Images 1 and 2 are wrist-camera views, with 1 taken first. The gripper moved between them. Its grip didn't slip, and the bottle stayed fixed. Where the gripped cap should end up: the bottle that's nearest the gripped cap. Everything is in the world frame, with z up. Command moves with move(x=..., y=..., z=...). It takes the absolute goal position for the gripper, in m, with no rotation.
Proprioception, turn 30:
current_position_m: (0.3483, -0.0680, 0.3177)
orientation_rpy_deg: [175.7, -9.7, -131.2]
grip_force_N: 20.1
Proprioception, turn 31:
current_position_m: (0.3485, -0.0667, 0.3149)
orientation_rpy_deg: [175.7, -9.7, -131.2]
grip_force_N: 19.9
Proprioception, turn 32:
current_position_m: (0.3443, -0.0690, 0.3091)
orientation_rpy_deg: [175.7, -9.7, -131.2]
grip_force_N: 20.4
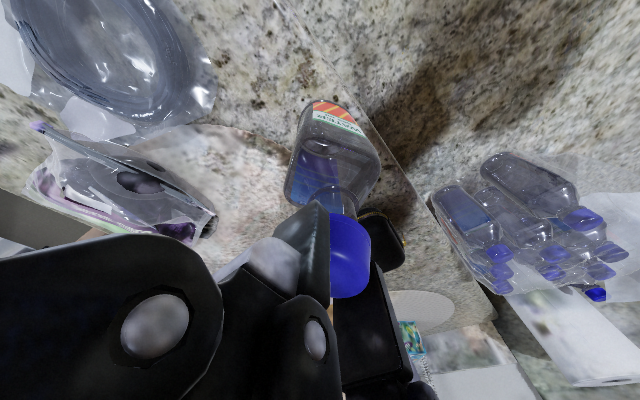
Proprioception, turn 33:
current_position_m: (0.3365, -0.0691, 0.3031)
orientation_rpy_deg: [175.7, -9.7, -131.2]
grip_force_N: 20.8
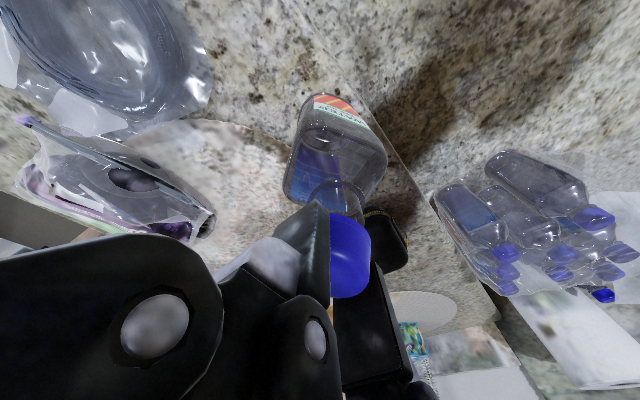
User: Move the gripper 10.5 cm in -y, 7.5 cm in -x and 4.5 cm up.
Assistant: move(x=0.2615, y=-0.1741, z=0.3481)
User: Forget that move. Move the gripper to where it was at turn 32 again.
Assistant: move(x=0.3443, y=-0.0690, z=0.3091)
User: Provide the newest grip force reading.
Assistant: 20.8 N
